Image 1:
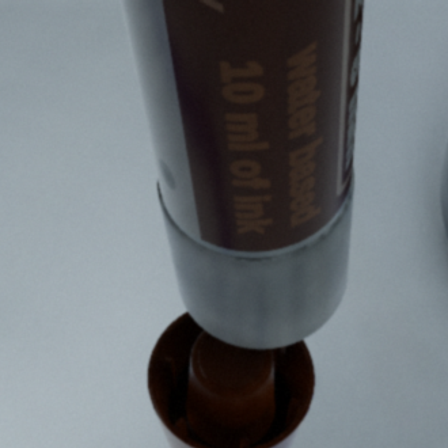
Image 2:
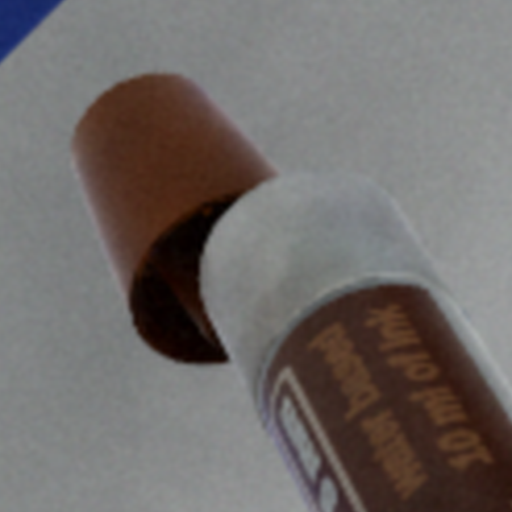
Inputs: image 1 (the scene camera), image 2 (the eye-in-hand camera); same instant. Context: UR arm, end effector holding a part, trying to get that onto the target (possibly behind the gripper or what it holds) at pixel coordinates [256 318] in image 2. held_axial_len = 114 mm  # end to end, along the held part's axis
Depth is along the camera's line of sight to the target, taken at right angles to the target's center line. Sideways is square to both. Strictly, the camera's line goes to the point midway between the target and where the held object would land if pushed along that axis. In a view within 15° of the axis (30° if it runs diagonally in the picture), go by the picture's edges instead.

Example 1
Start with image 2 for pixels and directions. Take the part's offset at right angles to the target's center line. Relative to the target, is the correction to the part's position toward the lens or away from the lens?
Away from the lens

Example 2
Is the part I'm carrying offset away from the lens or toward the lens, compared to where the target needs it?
It's offset toward the lens.

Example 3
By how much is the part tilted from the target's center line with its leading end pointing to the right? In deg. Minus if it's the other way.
2

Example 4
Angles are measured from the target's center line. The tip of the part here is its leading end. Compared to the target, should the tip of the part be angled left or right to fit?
Left.

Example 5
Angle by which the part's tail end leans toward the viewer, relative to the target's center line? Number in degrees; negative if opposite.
6

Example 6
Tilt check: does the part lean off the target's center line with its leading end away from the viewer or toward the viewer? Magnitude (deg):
Away, 6°

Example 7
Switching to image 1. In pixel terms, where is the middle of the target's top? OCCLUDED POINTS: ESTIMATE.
[232, 355]

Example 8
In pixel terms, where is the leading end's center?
[262, 274]

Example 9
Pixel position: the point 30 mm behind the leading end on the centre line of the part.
[247, 59]

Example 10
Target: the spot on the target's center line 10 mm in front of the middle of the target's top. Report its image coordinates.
[233, 313]

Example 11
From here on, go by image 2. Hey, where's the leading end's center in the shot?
[302, 258]

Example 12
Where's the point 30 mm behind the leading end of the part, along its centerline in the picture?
[430, 483]

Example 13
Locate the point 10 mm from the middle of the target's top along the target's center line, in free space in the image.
[301, 392]

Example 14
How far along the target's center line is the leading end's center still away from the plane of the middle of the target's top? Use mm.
3 mm

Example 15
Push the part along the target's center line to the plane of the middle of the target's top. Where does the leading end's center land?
[288, 237]

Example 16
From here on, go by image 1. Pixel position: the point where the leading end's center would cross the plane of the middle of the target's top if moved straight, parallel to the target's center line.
[261, 289]
